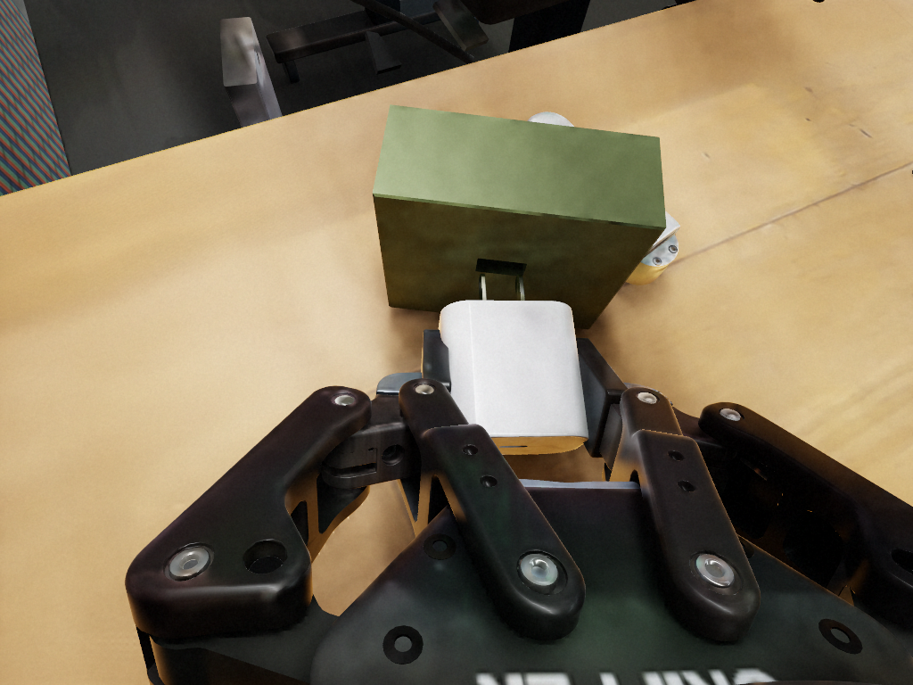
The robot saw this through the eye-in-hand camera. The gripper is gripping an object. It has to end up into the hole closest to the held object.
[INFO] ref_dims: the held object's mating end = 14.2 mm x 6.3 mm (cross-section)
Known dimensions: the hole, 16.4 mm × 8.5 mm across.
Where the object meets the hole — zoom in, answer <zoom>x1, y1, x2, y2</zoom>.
<zoom>420, 200, 640, 420</zoom>
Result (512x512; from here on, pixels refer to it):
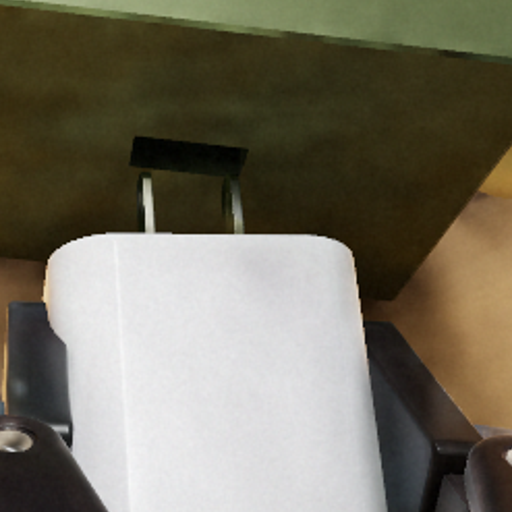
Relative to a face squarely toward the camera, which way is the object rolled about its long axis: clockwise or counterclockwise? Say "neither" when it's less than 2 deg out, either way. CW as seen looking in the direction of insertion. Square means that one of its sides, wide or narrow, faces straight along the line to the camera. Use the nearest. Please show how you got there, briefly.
Across its leading end, its midline runs from [138, 177] to [234, 178]
Square to the camera, that would run from [138, 182] to [235, 173]
So it's rolled about 12° clockwise
=> clockwise
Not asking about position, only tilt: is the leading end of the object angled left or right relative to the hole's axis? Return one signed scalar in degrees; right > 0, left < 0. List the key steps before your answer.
Leading end at [186, 178]
30 mm back along its center line: [201, 369]
If it were straight, that would be at [172, 369]
The difference has a component of 28.7 px right
At about 7.36 px/mm, that's 28.7 / 7.36 = 3.9 mm
Its rear end leans asin(3.9 / 30) = 7° that way, so its leading end points left
=> -7
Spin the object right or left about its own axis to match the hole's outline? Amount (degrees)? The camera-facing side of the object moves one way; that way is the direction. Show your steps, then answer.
Across its leading end, its midline runs from [138, 177] to [234, 178]
Matched to the hole, that would run from [138, 178] to [234, 178]
So it's rolled about 1° right
=> left, 1 deg
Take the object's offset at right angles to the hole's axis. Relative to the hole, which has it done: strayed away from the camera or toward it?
away
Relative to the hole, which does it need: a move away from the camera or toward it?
toward
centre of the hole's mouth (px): [187, 157]
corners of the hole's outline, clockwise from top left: [134, 135], [249, 148], [238, 178], [128, 166]
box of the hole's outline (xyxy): [128, 135, 249, 178]
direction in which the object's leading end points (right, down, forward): [-0.03, -0.92, 0.39]
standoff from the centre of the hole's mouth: 1.5 mm
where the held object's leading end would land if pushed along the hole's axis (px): [187, 169]
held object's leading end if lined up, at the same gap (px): [187, 166]
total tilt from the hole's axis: 7 deg
